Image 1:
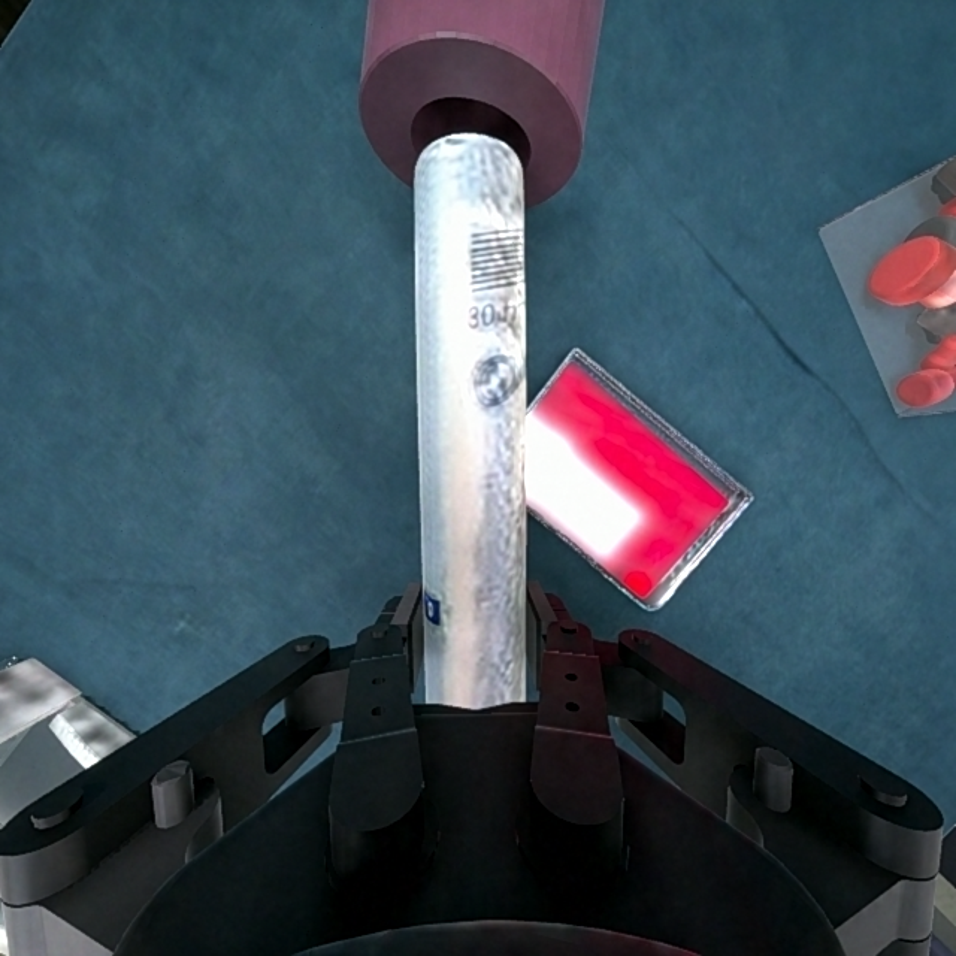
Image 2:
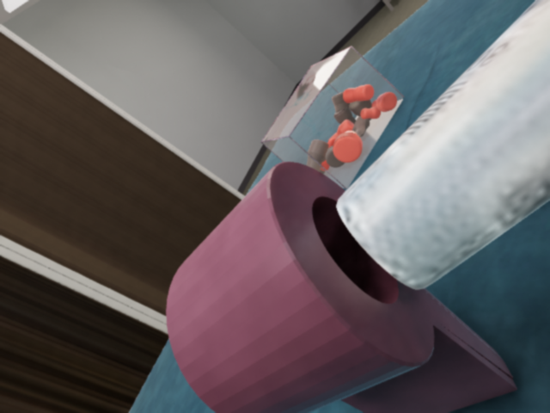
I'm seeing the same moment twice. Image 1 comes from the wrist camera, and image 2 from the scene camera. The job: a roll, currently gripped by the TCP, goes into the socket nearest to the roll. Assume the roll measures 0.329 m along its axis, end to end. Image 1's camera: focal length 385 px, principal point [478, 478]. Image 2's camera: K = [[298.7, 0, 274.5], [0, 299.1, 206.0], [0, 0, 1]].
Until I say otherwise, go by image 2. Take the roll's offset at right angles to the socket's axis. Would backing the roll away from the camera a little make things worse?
Yes
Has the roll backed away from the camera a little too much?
Yes
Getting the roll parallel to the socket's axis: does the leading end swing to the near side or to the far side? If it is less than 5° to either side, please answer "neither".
far side
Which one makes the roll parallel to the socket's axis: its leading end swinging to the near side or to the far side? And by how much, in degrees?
far side, 7°
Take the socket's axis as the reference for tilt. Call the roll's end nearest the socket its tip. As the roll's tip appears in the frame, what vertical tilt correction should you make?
Tip tilted up
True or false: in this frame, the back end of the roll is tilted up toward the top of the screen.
True
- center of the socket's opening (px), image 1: [471, 149]
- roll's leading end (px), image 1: [468, 171]
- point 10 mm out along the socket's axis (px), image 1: [466, 182]
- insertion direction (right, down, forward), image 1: [0.14, -0.99, -0.10]
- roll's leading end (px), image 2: [375, 243]
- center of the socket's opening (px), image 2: [356, 244]
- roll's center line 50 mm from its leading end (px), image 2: [527, 110]
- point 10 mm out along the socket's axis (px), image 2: [382, 225]
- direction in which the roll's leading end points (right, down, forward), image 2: [-0.64, 0.69, 0.34]
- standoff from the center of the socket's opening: 4.2 mm
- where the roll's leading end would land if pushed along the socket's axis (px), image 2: [364, 251]
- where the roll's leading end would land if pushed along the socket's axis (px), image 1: [470, 158]
